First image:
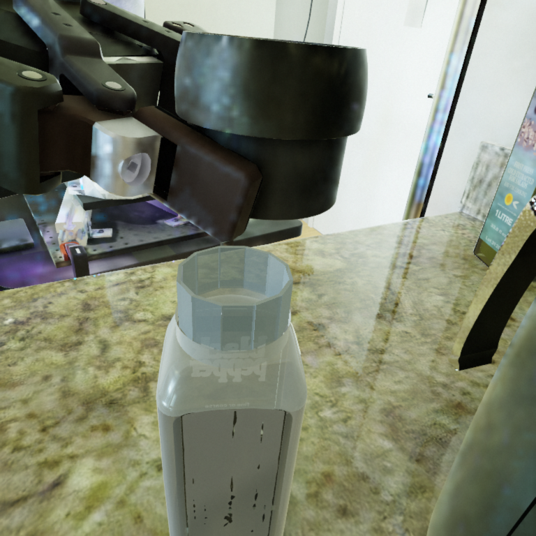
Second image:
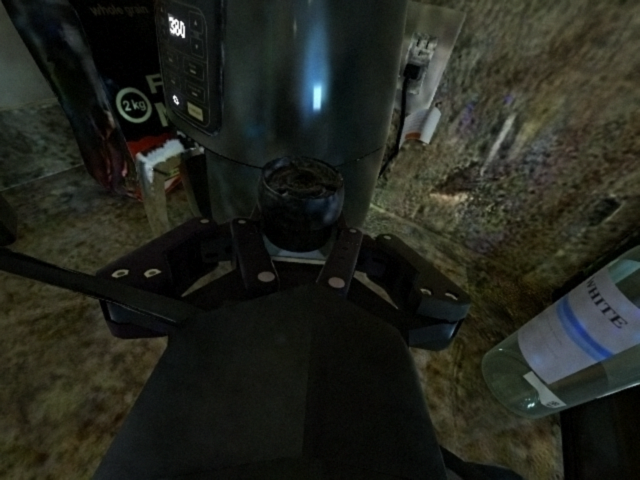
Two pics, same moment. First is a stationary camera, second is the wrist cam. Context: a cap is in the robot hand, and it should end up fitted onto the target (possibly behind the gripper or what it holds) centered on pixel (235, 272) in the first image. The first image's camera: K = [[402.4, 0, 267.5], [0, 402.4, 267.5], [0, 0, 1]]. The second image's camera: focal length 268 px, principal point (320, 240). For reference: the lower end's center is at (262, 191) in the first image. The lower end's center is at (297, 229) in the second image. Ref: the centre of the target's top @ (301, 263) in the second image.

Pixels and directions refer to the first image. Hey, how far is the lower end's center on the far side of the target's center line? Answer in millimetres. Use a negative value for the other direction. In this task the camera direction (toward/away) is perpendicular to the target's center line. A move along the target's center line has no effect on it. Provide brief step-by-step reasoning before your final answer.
The first image: lower end at (262, 191), target at (235, 272)
The second image: lower end at (297, 229), target at (301, 263)
Let g be the gap along the axis, d the offset away from the first image's camera, and s the offset to the right in the first image
s ≈ 7.7 mm
In the first image it looks 26.2 mm out along the axis: 0.85 g + 0.52 d - 0.02 s = 26.2
In the second image it looks 23.5 mm out along the axis: 0.65 g - 0.44 d + 0.62 s = 23.5
Solving: g = 30.0 mm, d = 1.7 mm
Answer: 1.7

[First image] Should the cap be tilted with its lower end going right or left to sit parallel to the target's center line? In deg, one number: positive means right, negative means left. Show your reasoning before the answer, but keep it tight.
Lower end at (262, 191)
30 mm back along its center line: (270, 89)
If it were straight, that would be at (269, 89)
The difference has a component of 1.3 px right
At about 3.55 px/mm, that's 1.3 / 3.55 = 0.4 mm
Its top leans asin(0.4 / 30) = 1° that way, so its lower end points left
Answer: 1

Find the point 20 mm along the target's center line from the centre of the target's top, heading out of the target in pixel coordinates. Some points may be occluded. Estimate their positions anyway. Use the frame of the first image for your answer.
(237, 220)

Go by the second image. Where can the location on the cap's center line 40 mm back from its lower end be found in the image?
(303, 178)

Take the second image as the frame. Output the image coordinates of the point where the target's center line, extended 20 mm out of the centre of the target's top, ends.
(303, 245)

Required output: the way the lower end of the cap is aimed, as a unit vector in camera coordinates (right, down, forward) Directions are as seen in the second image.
[-0.13, 0.71, 0.69]

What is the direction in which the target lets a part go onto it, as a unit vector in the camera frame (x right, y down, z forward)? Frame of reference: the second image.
[-0.14, 0.71, 0.69]

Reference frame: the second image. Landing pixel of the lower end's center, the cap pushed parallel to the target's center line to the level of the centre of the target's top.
(294, 257)

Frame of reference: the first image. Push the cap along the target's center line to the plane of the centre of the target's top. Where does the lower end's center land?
(257, 271)

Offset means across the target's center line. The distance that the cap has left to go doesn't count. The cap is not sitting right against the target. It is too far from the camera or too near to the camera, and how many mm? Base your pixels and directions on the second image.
Too far from the camera, by 5.5 mm.

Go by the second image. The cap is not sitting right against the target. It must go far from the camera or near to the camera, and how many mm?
Near to the camera, by 5.5 mm.
